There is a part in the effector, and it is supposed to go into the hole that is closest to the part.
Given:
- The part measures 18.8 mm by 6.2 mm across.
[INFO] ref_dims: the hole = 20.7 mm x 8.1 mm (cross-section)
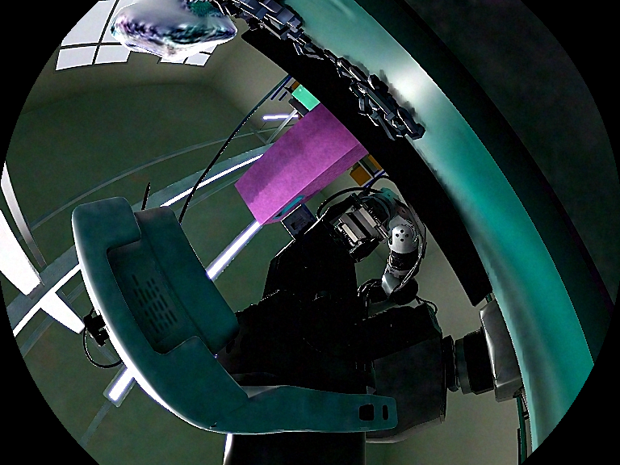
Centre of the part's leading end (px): [292, 212]
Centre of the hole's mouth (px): [288, 207]
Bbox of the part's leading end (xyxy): [280, 202, 304, 221]
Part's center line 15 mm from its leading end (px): [305, 230]
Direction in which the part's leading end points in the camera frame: [-0.60, -0.80, -0.04]
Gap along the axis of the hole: 0.0029 m
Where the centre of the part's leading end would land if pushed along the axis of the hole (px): [289, 208]
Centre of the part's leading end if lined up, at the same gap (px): [291, 211]

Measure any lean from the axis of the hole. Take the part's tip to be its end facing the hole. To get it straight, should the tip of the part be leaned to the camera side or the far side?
Lean it 7° to the far side.

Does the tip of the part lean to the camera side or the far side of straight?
It leans to the camera side, by 7°.

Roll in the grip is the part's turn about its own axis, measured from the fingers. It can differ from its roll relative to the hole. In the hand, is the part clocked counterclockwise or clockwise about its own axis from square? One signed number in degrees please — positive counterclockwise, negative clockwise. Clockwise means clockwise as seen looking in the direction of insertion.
-5

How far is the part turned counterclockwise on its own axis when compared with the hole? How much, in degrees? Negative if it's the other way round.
0

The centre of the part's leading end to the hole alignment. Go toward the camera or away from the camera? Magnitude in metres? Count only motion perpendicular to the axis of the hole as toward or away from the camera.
Unclear from this view: somewhere between 0.0100 m toward and 0.0030 m away. I'd look again from closer, or from another side.
